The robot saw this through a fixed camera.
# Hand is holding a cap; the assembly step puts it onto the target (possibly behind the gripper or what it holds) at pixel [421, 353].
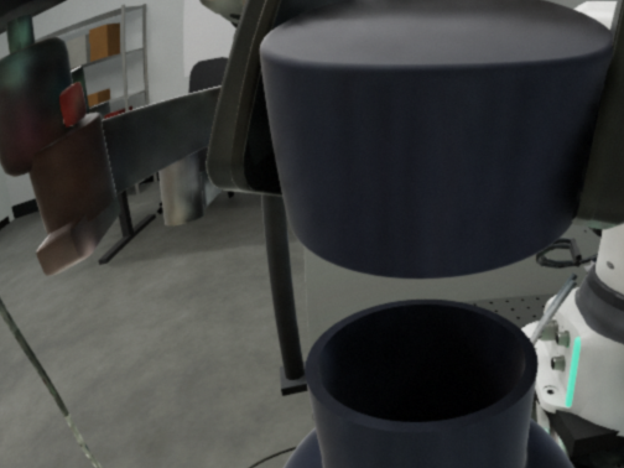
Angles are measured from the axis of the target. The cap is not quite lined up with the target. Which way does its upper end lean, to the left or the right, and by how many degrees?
To the left, 2°
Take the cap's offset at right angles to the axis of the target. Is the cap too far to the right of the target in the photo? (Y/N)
Y
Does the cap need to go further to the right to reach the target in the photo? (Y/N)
N
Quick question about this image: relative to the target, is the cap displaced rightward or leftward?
It's displaced rightward.
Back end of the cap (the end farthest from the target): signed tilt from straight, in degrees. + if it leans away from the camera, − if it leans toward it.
-16°
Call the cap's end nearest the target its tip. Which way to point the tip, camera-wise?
Toward the camera.
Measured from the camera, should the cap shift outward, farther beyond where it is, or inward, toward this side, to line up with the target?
Inward
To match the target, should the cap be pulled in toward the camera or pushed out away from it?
Pulled in
